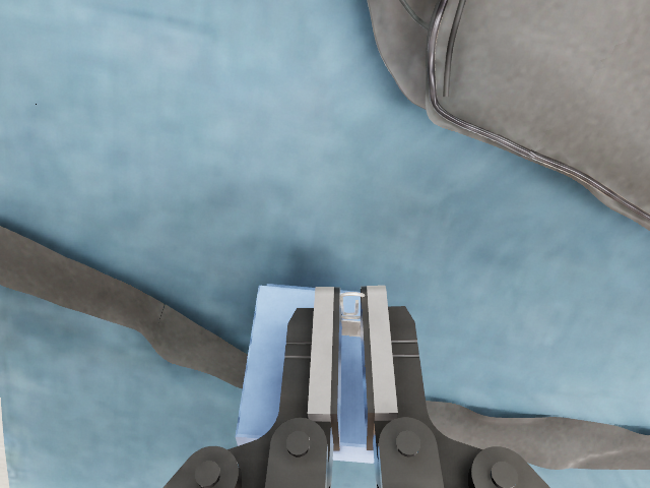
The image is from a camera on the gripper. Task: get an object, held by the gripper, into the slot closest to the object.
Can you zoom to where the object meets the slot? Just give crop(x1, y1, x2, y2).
crop(280, 210, 430, 360)
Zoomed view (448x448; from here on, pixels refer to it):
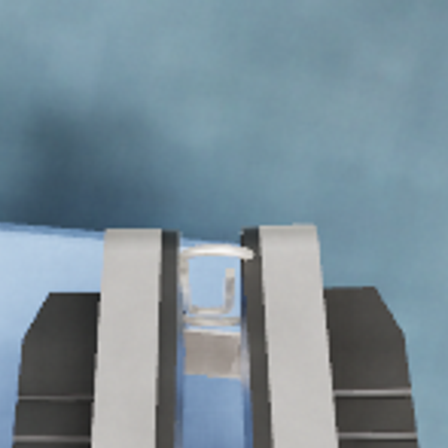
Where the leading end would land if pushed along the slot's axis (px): [200, 365]
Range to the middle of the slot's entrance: 17.0 cm
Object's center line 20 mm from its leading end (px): [211, 276]
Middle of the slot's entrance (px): [195, 351]
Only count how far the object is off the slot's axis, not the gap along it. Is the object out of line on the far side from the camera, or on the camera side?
On the camera side, 1 mm.
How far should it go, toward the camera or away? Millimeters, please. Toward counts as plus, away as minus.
-1 mm
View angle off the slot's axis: 25°
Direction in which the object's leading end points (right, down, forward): [0.05, 0.35, 0.94]
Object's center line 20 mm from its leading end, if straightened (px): [237, 230]
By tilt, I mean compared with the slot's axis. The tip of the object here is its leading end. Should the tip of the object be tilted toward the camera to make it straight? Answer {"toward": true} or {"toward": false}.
{"toward": true}
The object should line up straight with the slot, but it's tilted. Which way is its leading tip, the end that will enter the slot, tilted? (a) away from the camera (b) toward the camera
a
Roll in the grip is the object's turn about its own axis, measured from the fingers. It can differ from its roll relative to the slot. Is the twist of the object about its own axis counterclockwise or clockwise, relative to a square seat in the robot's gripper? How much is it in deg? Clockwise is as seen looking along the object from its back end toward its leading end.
1° clockwise
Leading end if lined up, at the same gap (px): [207, 308]
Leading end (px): [211, 323]
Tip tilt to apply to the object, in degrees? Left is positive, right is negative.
+3°
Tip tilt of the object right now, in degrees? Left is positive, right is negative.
-3°
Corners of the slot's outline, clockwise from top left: [144, 327], [248, 337], [247, 376], [141, 366]
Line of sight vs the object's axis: 12°
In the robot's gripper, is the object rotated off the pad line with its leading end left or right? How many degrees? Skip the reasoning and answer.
0°
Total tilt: 15°
